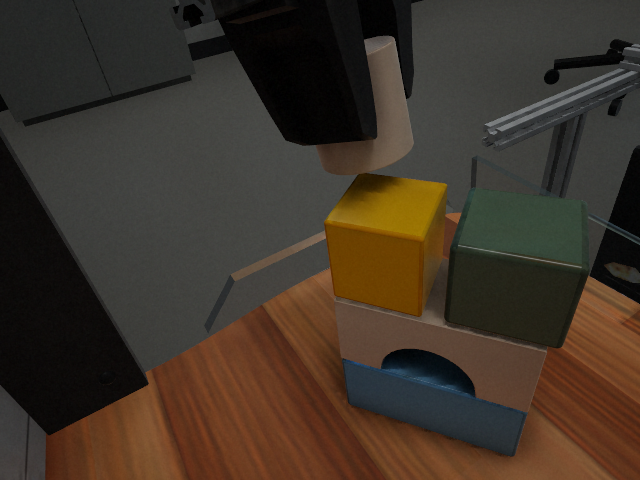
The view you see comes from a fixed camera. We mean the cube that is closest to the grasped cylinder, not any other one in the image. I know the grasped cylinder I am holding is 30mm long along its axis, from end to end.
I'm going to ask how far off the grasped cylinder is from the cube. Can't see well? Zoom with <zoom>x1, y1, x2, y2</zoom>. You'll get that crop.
<zoom>230, 50, 500, 320</zoom>
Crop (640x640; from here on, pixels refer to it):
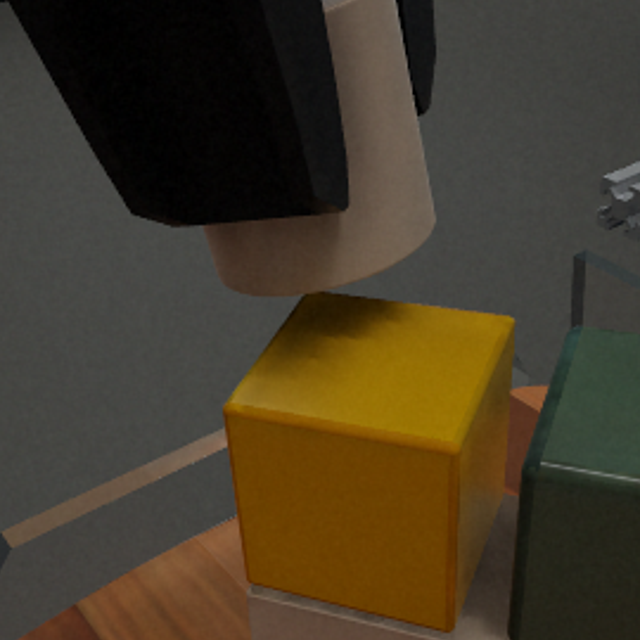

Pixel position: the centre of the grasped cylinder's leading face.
x=324, y=245

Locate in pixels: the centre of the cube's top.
x=373, y=356

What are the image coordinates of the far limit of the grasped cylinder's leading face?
x=326, y=206

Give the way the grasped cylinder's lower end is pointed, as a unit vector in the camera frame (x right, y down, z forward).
[0.28, 0.81, 0.51]

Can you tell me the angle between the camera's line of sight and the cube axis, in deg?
57 deg

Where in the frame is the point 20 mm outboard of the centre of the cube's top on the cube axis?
x=369, y=200

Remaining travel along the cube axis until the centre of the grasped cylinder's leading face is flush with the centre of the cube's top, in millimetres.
6.4 mm

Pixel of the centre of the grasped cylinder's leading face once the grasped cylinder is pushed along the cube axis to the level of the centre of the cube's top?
x=327, y=289

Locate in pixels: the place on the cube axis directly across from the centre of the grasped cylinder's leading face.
x=371, y=310

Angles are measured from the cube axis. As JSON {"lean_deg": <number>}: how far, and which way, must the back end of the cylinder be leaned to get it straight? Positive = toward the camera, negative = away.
{"lean_deg": 5}

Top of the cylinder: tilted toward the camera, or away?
Away

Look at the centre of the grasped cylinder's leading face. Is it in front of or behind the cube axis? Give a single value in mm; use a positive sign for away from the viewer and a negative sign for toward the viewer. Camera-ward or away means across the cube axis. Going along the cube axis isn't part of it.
17.1

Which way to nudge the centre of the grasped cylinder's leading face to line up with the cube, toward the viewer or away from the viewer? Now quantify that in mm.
Toward, 17.1 mm
